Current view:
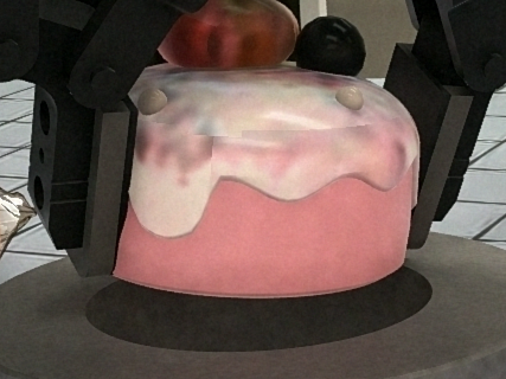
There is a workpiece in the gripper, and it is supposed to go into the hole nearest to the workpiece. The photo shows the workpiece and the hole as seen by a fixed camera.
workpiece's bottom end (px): [244, 260]
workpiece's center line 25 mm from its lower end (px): [247, 137]
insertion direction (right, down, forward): [0.05, 0.96, 0.28]
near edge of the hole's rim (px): [262, 350]
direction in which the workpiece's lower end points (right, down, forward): [-0.04, 0.97, 0.25]
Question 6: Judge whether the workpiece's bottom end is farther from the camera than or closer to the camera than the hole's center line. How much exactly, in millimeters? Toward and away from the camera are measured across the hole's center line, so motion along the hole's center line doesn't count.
4.4 mm farther
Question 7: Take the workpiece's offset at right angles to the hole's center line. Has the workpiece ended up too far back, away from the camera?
Yes
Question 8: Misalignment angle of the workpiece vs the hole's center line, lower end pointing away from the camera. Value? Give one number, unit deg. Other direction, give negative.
-1
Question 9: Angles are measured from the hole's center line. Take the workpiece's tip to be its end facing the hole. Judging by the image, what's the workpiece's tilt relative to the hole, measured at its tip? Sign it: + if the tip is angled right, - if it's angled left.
-5°
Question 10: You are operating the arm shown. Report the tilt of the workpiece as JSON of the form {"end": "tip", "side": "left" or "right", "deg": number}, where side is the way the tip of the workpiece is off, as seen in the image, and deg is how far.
{"end": "tip", "side": "left", "deg": 5}
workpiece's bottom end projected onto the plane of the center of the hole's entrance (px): [246, 291]
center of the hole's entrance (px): [258, 296]
